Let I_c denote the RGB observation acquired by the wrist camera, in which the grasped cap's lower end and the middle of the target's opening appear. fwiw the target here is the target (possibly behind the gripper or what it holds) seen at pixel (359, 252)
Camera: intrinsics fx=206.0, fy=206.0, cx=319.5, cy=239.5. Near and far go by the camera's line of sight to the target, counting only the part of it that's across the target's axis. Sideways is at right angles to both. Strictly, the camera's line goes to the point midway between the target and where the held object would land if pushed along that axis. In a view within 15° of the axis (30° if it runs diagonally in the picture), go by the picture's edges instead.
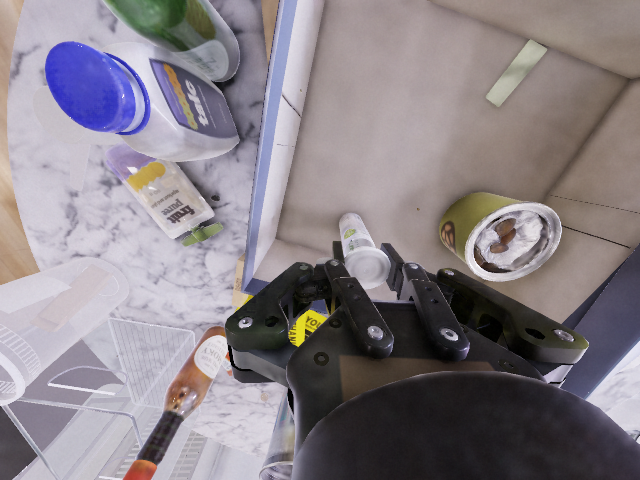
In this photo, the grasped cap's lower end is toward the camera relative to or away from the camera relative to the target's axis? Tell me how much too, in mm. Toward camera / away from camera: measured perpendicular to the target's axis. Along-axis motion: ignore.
toward, 9.5 mm
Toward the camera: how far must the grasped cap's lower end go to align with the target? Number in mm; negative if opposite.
-9.5
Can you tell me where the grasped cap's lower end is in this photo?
[363, 262]
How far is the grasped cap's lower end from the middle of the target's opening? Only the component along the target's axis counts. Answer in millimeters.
34.5 mm
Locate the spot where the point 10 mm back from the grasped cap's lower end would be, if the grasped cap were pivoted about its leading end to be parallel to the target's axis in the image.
[365, 269]
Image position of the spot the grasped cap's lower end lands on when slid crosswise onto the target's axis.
[366, 272]
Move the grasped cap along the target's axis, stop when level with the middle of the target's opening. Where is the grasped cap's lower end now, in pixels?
[357, 243]
